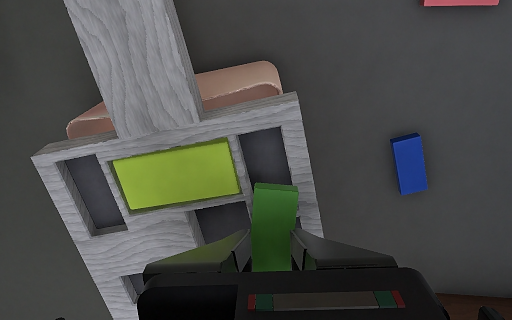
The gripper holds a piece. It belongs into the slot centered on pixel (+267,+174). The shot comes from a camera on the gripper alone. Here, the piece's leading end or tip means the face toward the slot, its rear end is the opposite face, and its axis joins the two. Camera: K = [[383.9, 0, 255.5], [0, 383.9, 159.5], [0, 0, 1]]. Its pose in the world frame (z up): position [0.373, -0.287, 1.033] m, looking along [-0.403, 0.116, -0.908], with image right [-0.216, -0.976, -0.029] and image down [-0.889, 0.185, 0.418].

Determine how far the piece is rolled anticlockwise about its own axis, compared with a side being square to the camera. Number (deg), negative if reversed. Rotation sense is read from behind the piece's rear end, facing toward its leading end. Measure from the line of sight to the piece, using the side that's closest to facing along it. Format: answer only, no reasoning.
-3
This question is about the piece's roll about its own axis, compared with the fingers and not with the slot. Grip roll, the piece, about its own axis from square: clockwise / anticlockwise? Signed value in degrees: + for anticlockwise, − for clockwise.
-7
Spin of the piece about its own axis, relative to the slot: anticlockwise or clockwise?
clockwise
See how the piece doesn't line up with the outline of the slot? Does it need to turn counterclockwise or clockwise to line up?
counterclockwise
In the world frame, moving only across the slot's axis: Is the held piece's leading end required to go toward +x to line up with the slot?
yes
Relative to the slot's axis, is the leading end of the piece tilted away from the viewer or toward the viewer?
away
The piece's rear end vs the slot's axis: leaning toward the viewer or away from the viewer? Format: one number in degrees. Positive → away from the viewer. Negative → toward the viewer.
-8
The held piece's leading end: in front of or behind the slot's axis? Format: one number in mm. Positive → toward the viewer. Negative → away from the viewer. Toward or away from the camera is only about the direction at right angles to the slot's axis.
-17
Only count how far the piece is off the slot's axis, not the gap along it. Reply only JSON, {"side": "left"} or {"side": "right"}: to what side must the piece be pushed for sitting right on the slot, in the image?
{"side": "left"}
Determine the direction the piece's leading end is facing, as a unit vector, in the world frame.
[-0.14, 0.00, -0.99]
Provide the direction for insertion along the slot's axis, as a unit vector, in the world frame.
[0.00, 0.00, -1.00]
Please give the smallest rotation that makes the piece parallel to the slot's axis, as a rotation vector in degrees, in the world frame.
[0, -8, 0]
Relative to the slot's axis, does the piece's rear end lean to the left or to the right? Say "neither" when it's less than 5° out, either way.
neither
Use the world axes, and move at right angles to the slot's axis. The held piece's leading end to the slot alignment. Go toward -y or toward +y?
-y
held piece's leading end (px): (272, 227)
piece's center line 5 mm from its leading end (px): (272, 232)
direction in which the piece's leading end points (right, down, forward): [0.06, -0.29, 0.96]
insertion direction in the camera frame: [0.03, -0.42, 0.91]
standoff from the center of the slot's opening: 20 mm
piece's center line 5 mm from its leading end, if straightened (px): (272, 234)
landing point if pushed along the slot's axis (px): (272, 204)
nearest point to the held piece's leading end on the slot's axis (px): (267, 194)
